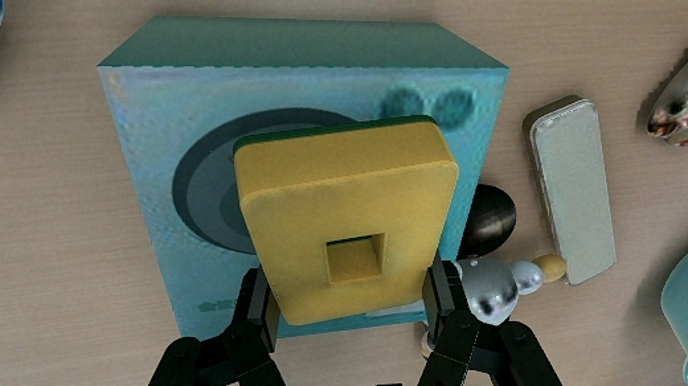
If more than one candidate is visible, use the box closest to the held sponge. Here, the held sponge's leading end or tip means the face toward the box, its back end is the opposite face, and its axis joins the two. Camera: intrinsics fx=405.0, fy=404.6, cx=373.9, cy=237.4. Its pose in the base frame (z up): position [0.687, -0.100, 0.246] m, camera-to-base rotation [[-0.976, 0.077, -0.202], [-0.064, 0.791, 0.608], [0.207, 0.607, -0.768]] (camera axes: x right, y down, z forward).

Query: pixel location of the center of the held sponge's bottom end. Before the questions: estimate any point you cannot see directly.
(343, 215)

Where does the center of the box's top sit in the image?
(322, 230)

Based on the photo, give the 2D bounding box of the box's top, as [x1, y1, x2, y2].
[84, 62, 509, 350]

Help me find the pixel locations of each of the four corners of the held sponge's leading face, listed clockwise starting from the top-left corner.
(227, 136), (441, 109), (409, 260), (281, 283)

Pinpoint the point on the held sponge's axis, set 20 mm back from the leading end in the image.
(352, 257)

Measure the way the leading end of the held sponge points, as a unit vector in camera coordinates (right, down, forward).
[-0.22, -0.83, 0.52]

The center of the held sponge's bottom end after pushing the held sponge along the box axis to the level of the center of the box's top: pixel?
(337, 192)

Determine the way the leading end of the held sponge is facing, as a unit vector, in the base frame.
[0.04, -0.33, -0.94]

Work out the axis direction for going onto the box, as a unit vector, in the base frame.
[0.00, 0.00, -1.00]

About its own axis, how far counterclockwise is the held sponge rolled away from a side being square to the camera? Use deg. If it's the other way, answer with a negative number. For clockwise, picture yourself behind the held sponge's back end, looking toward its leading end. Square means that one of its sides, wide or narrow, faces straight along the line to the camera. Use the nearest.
-5

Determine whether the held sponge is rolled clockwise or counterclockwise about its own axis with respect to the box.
counterclockwise

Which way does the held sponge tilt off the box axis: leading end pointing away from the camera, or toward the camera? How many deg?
toward, 19 degrees

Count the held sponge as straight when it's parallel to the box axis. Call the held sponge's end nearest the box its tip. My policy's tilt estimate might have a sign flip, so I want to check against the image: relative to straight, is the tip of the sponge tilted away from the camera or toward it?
The tip is tilted toward the camera.

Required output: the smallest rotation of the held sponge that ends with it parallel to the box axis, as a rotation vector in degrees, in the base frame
[19, 2, 0]

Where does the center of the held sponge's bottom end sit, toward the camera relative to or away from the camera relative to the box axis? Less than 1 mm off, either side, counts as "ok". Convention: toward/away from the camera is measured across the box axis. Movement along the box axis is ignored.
toward

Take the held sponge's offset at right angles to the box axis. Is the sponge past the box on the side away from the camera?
No

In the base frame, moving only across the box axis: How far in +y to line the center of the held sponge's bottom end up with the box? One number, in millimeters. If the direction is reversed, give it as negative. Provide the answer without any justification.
21
